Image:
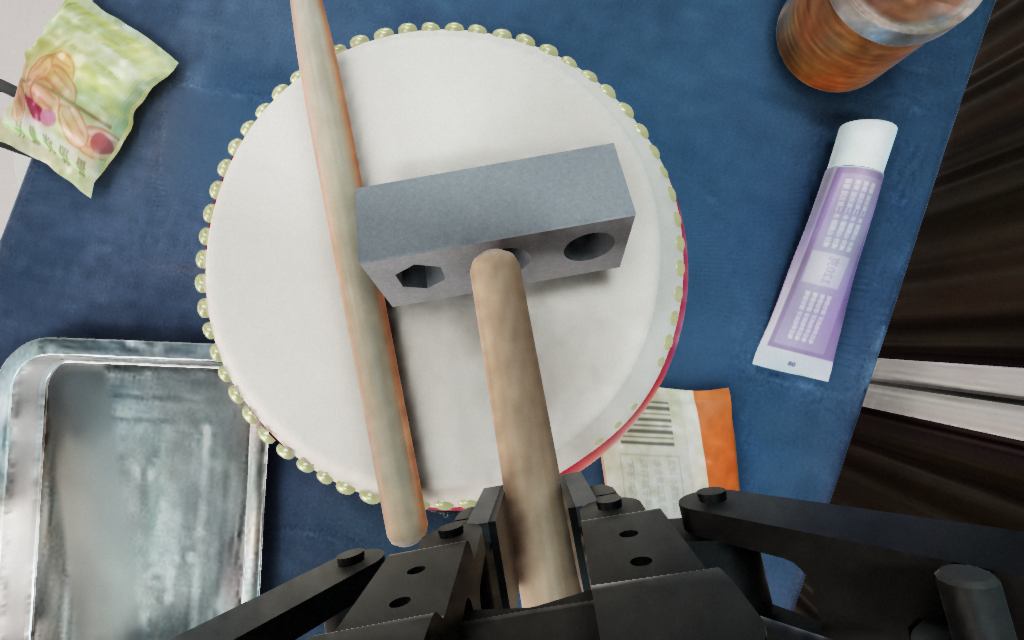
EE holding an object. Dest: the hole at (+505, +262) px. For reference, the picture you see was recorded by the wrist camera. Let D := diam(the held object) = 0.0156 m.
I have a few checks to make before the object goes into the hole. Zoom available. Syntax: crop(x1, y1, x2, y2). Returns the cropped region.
crop(330, 140, 640, 450)
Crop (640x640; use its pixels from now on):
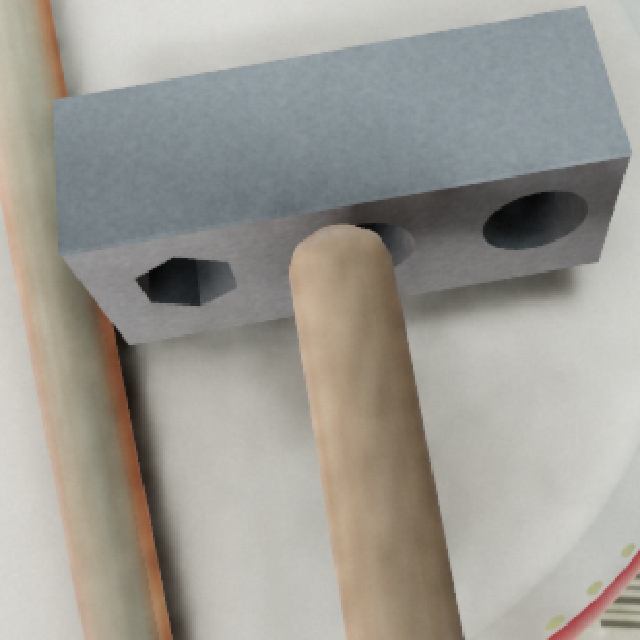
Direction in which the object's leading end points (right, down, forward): [-0.17, -0.94, 0.29]
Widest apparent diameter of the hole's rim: 107 px
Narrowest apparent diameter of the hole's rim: 53 px

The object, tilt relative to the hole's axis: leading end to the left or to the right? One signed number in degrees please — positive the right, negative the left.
0
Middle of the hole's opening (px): (361, 252)
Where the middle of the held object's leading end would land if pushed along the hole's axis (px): (332, 218)

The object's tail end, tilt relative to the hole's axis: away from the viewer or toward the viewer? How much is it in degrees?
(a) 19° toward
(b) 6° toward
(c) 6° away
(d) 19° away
c

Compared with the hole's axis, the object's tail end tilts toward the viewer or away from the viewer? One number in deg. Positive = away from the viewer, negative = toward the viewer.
6

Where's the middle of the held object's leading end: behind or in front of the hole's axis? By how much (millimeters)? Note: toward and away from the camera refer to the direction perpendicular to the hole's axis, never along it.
12 mm in front

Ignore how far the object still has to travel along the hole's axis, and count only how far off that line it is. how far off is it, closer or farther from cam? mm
closer, 12 mm
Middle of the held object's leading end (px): (335, 236)
